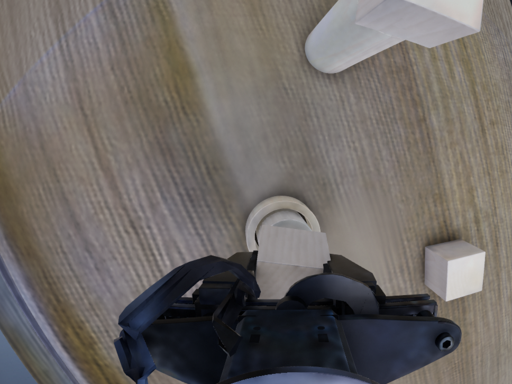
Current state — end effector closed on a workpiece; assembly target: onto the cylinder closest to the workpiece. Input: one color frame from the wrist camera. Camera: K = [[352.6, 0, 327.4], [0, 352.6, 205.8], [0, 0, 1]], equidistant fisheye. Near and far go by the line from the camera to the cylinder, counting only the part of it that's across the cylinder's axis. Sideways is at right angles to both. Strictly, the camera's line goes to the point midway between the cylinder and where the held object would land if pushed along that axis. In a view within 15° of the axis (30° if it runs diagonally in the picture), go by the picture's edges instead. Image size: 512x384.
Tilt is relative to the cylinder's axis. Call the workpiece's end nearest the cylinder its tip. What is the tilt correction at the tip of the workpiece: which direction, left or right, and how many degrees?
Left, 13°
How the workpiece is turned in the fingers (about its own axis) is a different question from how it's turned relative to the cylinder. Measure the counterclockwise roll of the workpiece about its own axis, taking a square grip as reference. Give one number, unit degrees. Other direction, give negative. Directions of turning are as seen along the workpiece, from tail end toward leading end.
-9
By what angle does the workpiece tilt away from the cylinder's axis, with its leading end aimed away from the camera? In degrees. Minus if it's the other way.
-8
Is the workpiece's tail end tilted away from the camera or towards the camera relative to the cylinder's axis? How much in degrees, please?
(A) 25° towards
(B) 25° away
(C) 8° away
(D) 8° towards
C
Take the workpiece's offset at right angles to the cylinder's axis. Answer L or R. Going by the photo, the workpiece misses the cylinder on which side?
L
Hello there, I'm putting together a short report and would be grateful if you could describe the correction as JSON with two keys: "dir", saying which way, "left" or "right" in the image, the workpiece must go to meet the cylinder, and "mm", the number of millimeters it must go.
{"dir": "right", "mm": 1}
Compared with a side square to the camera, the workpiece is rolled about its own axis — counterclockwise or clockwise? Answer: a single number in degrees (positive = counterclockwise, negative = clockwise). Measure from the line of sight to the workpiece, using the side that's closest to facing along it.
-8
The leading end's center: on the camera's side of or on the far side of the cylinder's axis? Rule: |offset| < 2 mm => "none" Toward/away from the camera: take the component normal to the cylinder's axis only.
none
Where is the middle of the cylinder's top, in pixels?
[288, 247]
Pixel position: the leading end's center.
[289, 255]
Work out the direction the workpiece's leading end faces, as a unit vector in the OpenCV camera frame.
[-0.10, -0.42, 0.90]
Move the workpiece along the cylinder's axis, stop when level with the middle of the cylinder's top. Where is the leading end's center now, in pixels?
[285, 246]
